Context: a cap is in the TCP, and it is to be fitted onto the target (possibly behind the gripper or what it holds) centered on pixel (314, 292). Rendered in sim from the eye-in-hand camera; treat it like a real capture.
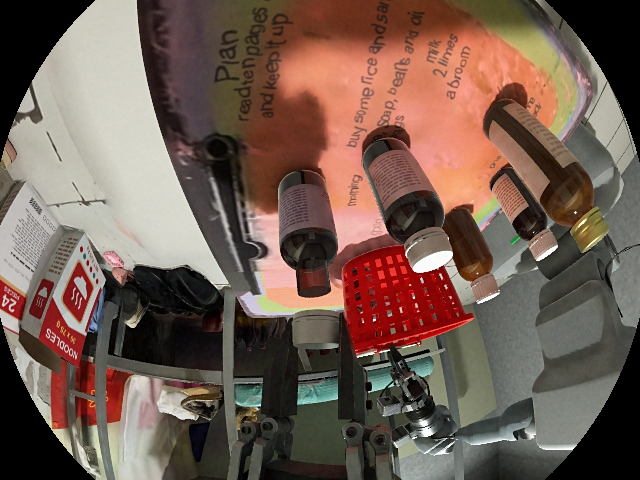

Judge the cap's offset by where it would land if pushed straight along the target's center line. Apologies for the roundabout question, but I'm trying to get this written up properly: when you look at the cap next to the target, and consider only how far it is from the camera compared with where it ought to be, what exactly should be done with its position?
Move it farther from the camera

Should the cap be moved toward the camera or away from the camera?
away from the camera

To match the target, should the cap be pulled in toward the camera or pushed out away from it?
Pushed out

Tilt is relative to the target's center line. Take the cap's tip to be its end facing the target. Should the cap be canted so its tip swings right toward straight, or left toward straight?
Left

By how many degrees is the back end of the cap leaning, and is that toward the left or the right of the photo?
7°, toward the left.
